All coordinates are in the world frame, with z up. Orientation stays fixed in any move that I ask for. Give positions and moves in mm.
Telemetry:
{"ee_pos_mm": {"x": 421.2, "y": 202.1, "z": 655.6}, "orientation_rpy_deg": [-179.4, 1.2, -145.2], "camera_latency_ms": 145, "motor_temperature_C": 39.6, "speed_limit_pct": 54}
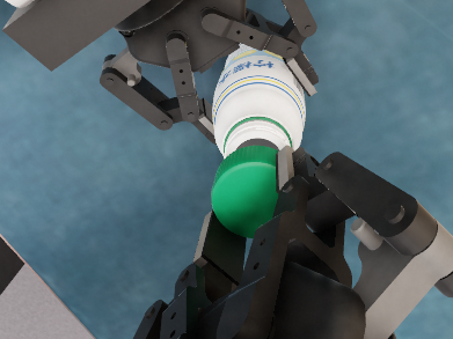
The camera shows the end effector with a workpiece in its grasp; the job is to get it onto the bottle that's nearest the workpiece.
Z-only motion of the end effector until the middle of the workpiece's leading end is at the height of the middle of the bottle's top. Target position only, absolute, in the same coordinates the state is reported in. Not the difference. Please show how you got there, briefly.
Now at {"x": 421.2, "y": 202.1, "z": 655.6}
Move by {"x": 0.0, "y": 0.0, "z": -11.4}
x: 421.2 + 0.0 = 421.2
y: 202.1 + 0.0 = 202.1
z: 655.6 - 11.4 = 644.2
Answer: {"x": 421.2, "y": 202.1, "z": 644.2}

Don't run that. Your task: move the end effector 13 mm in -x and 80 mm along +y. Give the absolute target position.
{"x": 408.2, "y": 282.1, "z": 655.6}
